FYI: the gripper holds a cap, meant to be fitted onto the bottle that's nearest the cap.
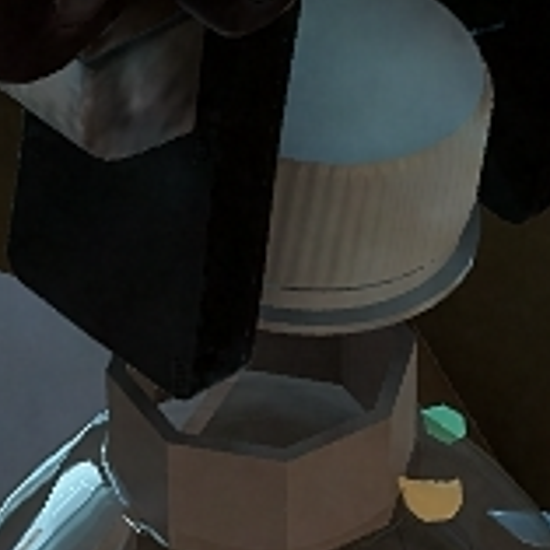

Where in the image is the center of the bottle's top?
(262, 353)
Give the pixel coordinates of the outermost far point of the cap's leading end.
(286, 94)
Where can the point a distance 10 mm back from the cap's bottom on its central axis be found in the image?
(305, 112)
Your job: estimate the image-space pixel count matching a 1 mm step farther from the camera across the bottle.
8.7
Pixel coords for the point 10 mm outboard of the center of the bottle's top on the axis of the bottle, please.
(261, 258)
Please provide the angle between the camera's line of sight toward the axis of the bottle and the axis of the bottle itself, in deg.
47
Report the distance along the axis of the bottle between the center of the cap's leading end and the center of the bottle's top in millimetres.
5.1 mm
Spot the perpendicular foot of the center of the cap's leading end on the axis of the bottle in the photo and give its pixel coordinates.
(261, 305)
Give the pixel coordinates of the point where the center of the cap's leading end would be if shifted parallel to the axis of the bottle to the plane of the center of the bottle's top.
(289, 258)
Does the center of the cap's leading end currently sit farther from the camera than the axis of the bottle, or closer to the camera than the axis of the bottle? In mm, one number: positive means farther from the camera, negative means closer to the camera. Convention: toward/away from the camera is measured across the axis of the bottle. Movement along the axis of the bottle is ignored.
11.1
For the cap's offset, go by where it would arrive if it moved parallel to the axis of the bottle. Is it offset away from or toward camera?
Away
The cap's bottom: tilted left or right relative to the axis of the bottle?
Left
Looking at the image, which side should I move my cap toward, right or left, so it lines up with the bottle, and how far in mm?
Left, 2.2 mm
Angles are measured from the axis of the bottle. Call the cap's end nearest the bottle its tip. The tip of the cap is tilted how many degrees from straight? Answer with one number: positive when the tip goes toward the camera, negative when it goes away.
+2°
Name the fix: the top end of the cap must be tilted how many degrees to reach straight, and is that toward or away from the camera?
2 degrees toward the camera
